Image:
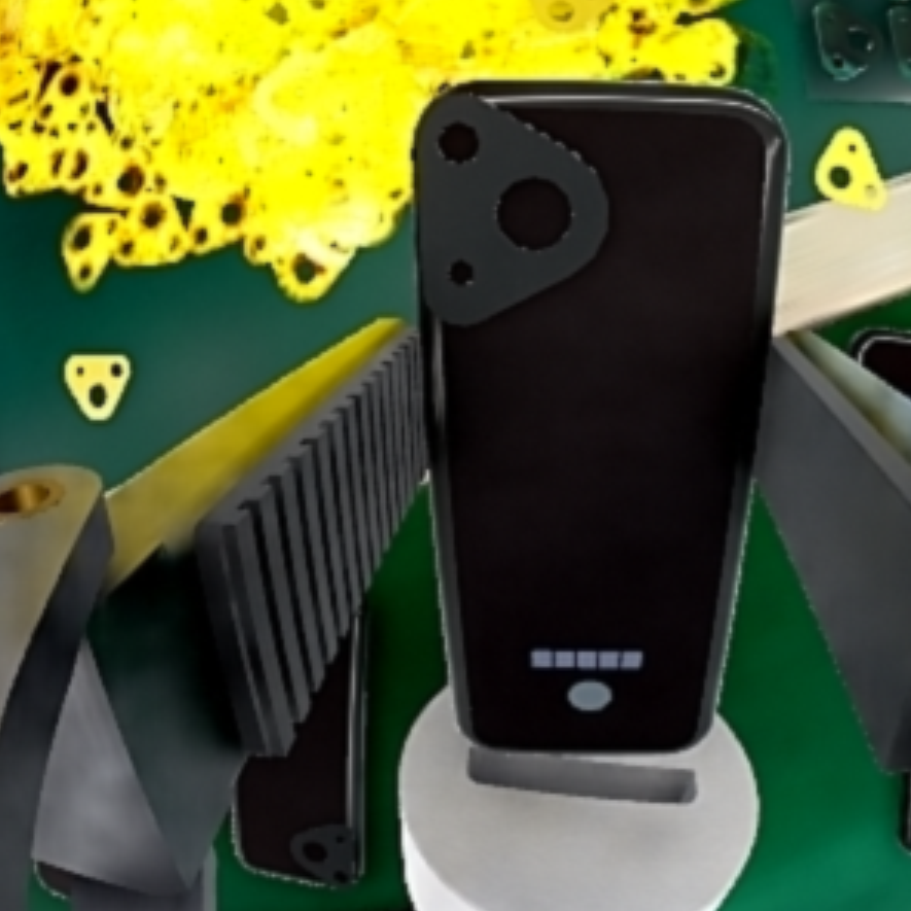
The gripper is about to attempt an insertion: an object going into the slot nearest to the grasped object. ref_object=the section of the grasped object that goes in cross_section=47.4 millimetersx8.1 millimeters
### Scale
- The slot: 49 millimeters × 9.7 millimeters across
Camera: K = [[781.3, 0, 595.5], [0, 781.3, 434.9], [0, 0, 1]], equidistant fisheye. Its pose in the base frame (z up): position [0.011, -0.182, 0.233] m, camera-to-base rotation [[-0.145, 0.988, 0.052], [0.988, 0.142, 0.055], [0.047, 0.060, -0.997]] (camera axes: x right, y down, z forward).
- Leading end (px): (584, 745)
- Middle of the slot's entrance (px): (583, 778)
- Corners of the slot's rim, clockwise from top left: (470, 745), (695, 769), (697, 806), (464, 782)
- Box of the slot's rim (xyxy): [464, 745, 697, 806]
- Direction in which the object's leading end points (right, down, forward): [-0.03, 0.89, 0.45]
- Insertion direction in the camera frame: [-0.15, 0.85, 0.50]
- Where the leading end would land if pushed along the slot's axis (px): (572, 795)
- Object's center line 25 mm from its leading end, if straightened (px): (605, 659)

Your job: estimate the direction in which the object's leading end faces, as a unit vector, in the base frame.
[0.91, 0.13, -0.39]

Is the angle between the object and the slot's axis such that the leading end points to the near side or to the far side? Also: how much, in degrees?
Near side, 3 degrees

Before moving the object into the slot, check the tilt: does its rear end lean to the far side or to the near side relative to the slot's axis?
Far side

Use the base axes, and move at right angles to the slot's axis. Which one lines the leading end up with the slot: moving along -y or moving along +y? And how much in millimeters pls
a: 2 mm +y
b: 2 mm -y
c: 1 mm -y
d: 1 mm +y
a

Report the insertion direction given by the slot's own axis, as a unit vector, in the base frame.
[0.89, 0.00, -0.46]

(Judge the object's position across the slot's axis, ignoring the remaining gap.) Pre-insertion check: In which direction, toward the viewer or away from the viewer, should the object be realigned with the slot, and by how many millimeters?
Away from the viewer, 5 mm

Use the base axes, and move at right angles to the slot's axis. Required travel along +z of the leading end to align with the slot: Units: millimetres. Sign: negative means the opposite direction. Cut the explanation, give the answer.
-4

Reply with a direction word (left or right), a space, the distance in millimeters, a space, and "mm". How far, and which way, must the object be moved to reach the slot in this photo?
right 1 mm

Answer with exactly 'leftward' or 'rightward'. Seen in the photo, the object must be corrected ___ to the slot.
rightward

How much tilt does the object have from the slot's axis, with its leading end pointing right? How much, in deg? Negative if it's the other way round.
8
